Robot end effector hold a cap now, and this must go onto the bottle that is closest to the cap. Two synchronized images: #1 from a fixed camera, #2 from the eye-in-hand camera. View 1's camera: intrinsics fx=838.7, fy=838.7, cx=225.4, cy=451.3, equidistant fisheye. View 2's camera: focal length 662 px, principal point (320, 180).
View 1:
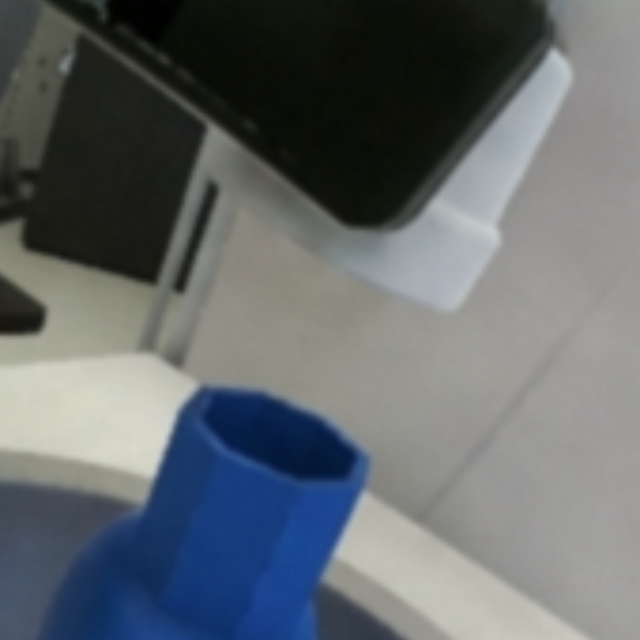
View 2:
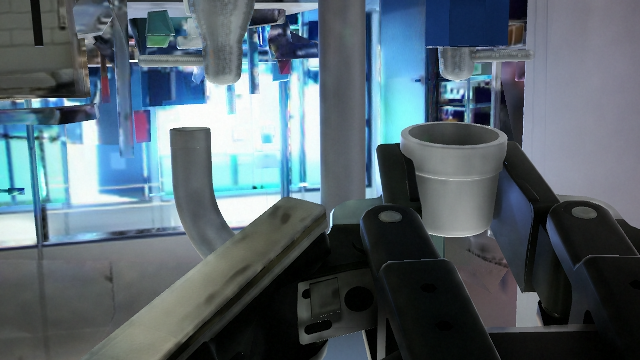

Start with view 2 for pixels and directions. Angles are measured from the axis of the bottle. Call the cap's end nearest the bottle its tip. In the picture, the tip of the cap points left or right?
right
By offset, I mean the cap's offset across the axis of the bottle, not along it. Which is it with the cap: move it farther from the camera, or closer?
Move it farther from the camera, 2.2 mm.
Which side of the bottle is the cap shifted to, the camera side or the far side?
The camera side, 2.2 mm.
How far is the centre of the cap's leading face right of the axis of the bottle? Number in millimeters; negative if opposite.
-2.5
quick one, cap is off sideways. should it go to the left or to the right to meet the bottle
to the right
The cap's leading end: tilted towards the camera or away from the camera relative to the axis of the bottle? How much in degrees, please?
9 degrees towards
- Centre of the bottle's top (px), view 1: (279, 433)
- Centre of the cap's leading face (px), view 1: (332, 231)
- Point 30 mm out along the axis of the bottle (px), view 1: (397, 140)
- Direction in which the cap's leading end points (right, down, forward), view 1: [-0.45, 0.77, 0.45]
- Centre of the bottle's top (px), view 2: (465, 47)
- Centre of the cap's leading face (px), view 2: (453, 133)
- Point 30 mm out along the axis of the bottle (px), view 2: (463, 170)
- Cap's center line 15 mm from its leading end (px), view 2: (449, 191)
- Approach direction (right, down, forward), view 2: [-0.01, -0.99, -0.17]
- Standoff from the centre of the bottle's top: 20.5 mm
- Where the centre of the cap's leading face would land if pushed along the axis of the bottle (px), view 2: (454, 47)
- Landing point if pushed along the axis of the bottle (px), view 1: (253, 433)
